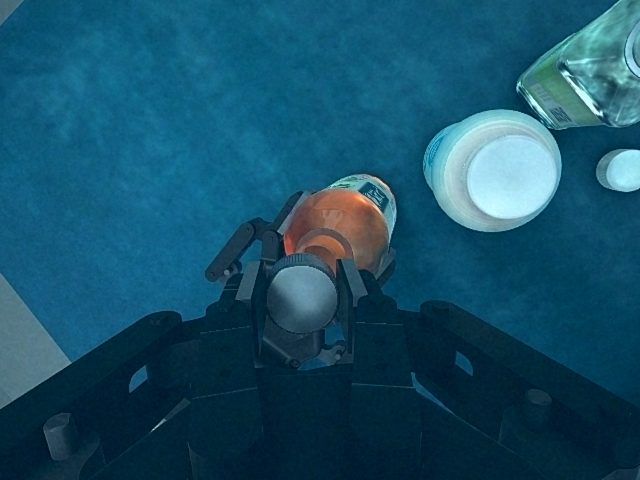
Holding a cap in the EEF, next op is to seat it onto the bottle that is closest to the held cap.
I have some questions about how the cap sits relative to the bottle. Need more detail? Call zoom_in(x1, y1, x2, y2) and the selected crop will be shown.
zoom_in(250, 210, 370, 330)
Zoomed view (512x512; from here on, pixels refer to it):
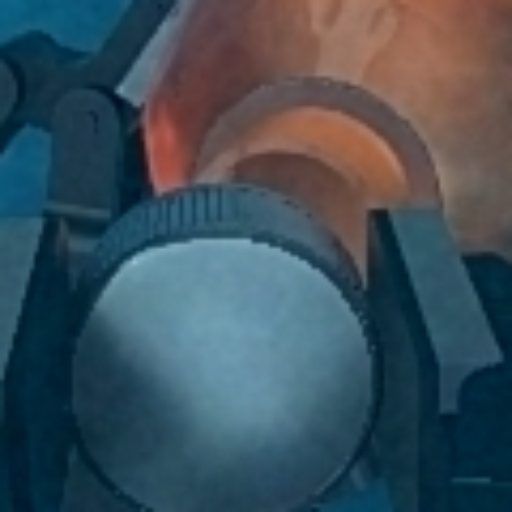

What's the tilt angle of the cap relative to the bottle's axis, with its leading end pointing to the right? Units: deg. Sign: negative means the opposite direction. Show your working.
Leading end at x=220, y=327
10 mm back along its center line: x=221, y=358
If it were straight, that would be at x=193, y=362
The difference has a component of 27.3 px to the right
At about 10.27 px/mm, that's 27.3 / 10.27 = 2.7 mm
Its rear end leans asin(2.7 / 10) = 16° that way, so its leading end points to the left
So: -16

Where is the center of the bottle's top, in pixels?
x=283, y=243

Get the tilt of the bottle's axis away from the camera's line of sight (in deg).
21

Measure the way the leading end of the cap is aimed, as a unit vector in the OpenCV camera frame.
[-0.06, -0.19, 0.98]

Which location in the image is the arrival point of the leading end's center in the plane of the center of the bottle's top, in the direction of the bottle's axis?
x=284, y=242

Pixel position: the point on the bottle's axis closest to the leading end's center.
x=219, y=327
